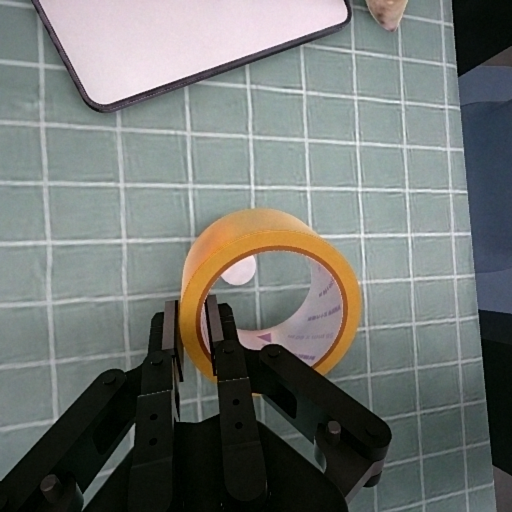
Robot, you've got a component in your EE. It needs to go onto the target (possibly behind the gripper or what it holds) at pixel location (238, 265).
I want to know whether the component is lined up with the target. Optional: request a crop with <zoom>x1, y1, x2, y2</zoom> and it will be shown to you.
<zoom>160, 160, 370, 370</zoom>
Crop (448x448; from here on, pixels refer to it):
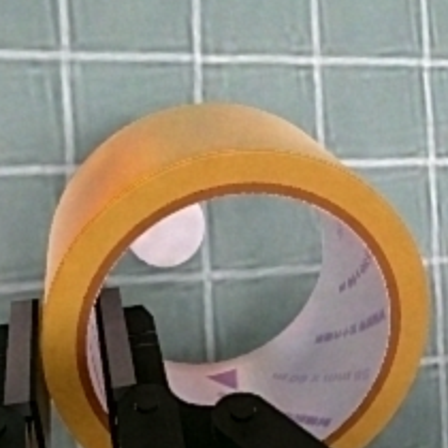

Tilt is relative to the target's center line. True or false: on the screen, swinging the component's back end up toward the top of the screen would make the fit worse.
False

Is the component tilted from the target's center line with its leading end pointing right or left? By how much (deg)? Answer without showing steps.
7° right

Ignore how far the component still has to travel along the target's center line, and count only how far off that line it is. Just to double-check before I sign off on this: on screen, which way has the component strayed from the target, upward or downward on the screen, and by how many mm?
Downward, 9 mm

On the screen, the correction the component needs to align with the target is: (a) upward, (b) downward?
(a) upward
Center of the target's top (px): (166, 225)
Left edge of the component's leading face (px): (48, 250)
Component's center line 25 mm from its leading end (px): (221, 290)
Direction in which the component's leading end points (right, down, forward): [-0.16, -0.31, 0.94]
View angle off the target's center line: 14°
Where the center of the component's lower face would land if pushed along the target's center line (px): (178, 252)
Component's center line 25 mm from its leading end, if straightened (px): (234, 259)
